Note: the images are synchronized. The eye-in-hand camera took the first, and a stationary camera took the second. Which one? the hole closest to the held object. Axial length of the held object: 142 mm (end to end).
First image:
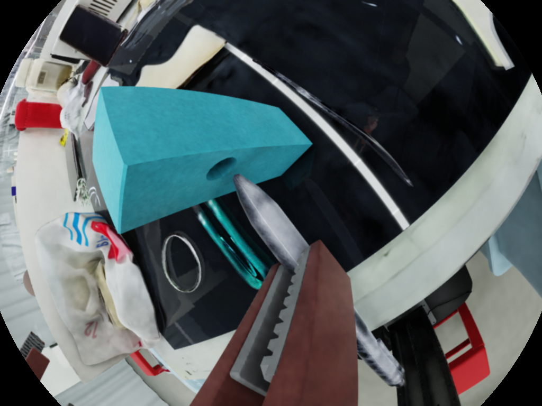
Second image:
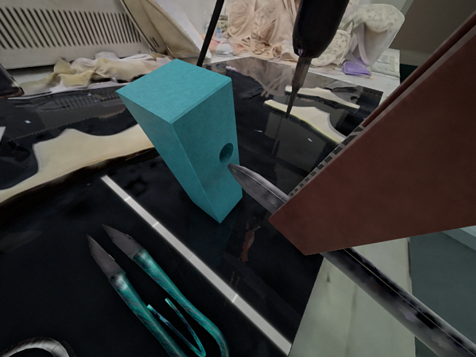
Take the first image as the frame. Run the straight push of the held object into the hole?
Not yet. Swing the held object's back end 7.4° toward the camera, pivoting on its leading end. Shift the held object 2.2 mm left and 5.6 mm toward the camera. Then guide it straight in.
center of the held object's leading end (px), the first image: (234, 174)
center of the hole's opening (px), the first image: (222, 169)
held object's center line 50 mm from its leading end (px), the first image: (323, 289)
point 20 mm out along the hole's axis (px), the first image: (261, 222)
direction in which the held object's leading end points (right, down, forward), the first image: [-0.61, -0.80, 0.00]
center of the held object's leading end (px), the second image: (228, 164)
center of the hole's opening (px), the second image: (226, 153)
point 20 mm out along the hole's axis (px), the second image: (260, 173)
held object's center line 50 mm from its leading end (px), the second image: (314, 234)
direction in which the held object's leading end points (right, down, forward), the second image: [-0.73, -0.60, 0.32]
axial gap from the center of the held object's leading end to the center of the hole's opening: 1.7 mm
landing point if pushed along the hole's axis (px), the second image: (225, 162)
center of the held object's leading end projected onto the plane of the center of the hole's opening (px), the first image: (231, 170)
